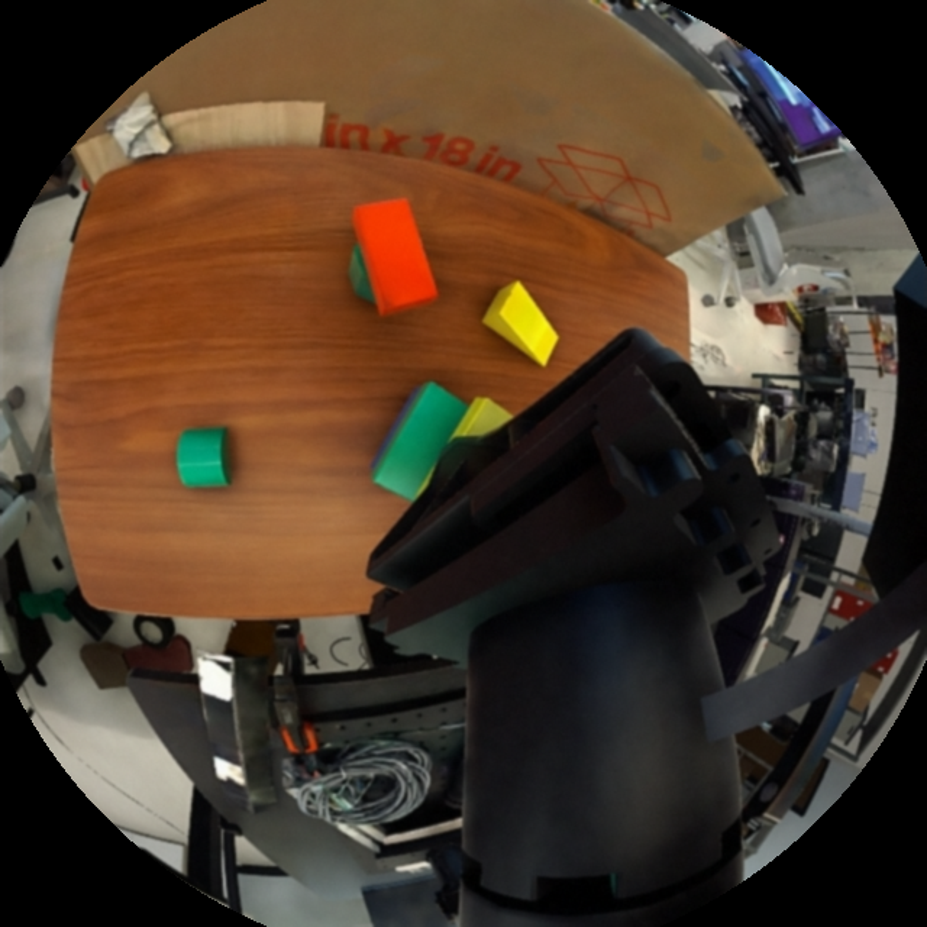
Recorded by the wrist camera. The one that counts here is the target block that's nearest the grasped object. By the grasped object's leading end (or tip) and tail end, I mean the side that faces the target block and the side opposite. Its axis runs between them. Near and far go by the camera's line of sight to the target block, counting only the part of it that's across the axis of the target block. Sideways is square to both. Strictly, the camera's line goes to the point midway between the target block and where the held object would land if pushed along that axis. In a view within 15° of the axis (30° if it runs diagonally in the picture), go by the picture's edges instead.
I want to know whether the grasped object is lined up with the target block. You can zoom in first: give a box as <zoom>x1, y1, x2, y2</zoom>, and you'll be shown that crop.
<zoom>330, 350, 570, 590</zoom>
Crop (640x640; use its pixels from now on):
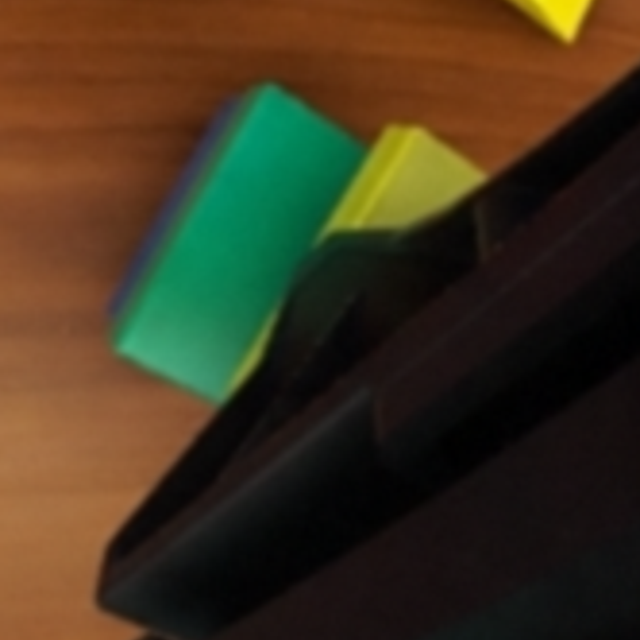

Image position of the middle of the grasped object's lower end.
(363,296)

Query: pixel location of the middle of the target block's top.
(250,249)

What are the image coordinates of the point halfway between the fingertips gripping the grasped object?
(382,289)

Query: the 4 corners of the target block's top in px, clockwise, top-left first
(268,78), (381,154), (235,415), (112,352)

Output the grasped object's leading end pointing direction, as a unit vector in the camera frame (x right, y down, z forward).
[-0.35, -0.21, 0.91]

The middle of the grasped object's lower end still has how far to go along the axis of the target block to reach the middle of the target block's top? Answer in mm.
Can't tell exactly from this far: about 7 to 26 mm. A closer look would help.

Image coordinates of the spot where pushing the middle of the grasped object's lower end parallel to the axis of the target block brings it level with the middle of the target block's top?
(341,287)

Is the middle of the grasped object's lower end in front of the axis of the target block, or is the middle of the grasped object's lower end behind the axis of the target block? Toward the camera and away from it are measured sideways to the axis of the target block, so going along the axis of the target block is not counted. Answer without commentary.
behind

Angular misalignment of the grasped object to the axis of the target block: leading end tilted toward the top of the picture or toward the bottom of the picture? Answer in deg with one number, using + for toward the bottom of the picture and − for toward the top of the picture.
-3.0

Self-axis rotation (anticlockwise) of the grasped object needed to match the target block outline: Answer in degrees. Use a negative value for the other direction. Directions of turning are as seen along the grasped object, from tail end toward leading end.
0.9

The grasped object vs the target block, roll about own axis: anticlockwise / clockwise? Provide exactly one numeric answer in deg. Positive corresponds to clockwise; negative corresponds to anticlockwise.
0.9
